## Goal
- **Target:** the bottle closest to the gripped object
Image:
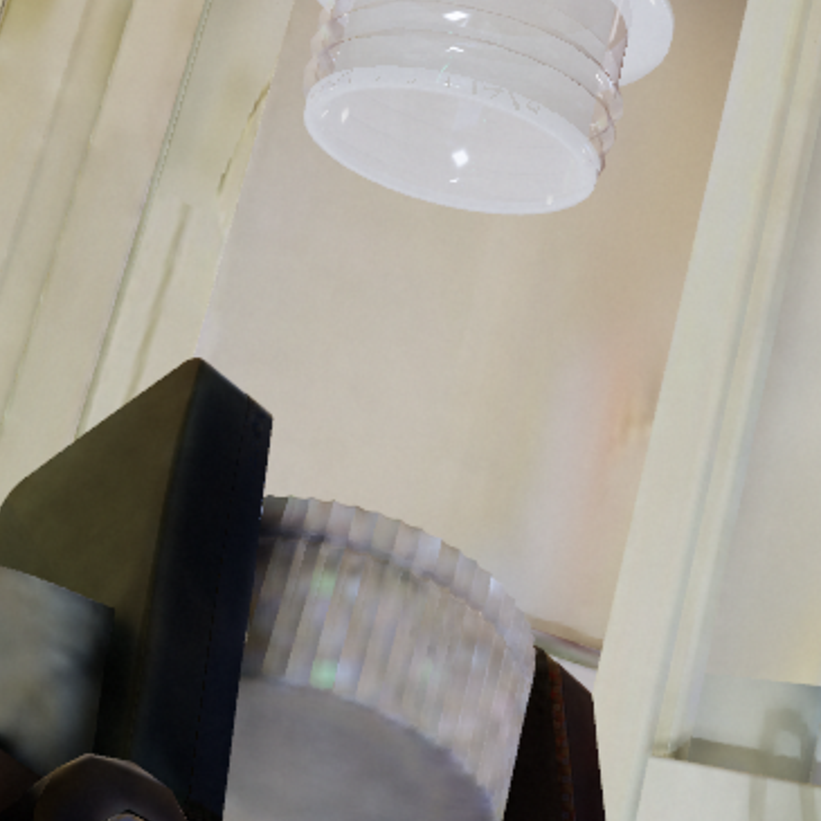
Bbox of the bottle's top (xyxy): [304, 80, 595, 215]
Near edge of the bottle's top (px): (463, 91)

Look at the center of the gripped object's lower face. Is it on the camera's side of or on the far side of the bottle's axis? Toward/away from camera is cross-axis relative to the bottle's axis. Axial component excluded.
Camera's side

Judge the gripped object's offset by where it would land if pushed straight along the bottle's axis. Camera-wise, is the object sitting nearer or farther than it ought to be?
nearer
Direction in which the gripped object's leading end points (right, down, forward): [0.21, -0.73, 0.65]
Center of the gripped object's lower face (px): (337, 619)
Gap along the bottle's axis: 39.8 mm

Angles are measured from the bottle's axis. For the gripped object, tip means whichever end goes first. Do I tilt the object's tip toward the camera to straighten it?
Yes.

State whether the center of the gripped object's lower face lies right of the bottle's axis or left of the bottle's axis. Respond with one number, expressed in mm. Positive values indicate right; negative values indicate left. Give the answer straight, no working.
0.7

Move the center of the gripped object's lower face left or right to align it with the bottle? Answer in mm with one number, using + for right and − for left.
-0.7
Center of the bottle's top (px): (447, 153)
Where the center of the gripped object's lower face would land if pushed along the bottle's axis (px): (460, 140)
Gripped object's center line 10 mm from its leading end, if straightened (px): (303, 751)
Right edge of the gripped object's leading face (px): (532, 673)
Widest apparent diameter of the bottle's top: 299 px
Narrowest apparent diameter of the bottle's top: 114 px
